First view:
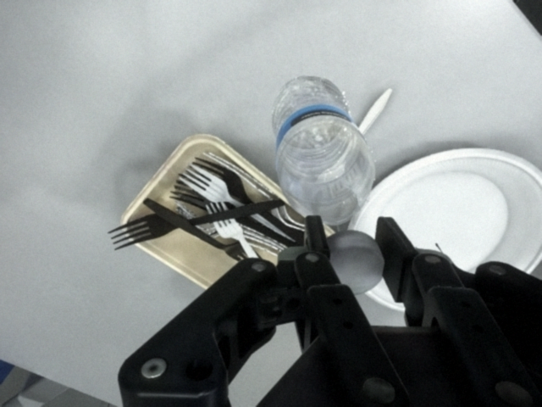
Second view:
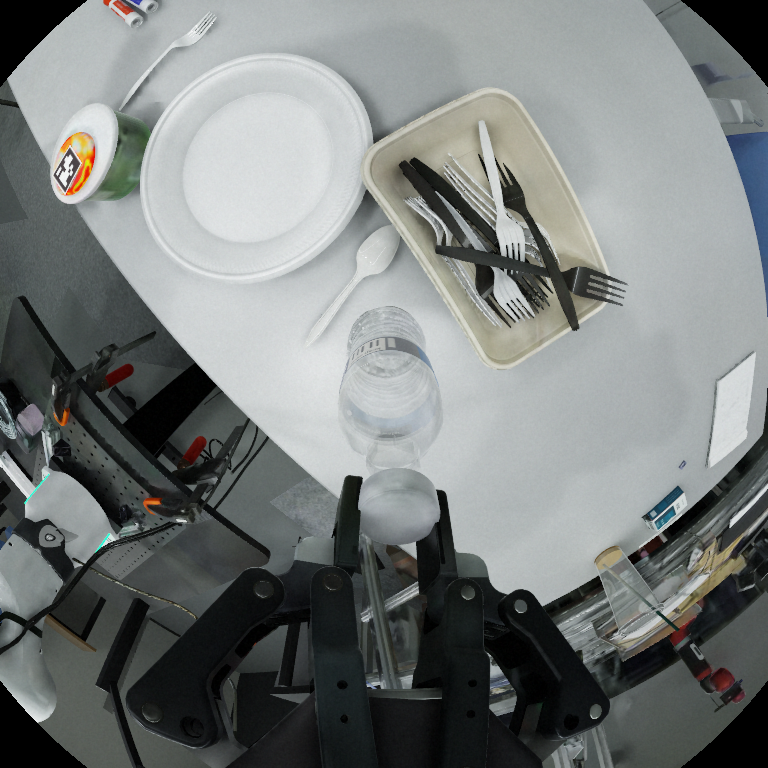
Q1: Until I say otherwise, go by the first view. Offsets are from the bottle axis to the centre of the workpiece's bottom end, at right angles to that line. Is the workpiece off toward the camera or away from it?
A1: away
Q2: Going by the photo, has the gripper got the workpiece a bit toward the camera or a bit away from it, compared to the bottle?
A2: A bit away from the camera, 6 mm.
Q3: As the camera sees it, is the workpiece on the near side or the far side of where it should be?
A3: the far side
